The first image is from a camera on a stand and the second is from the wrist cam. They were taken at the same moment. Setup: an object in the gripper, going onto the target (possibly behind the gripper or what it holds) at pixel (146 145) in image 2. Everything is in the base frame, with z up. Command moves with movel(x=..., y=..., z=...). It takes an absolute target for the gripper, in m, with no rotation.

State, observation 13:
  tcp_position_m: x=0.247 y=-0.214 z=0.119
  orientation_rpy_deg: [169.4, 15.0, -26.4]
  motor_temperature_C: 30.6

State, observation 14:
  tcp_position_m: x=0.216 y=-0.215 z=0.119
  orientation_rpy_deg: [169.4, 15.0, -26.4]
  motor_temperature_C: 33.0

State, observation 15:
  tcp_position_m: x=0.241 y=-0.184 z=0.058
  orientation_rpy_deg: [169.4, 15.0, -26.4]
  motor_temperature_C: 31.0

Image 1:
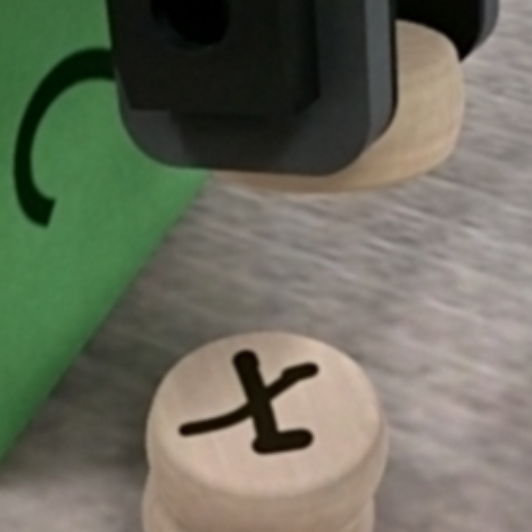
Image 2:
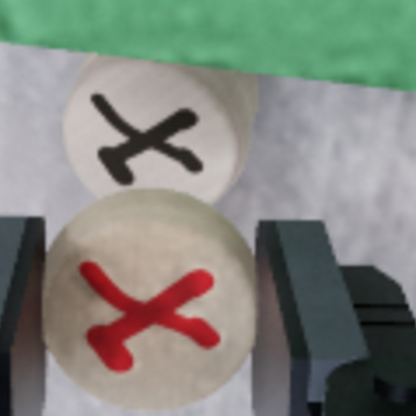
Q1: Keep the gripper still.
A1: movel(x=0.241, y=-0.184, z=0.058)
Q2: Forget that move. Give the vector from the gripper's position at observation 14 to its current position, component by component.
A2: x=0.025 y=0.031 z=-0.061
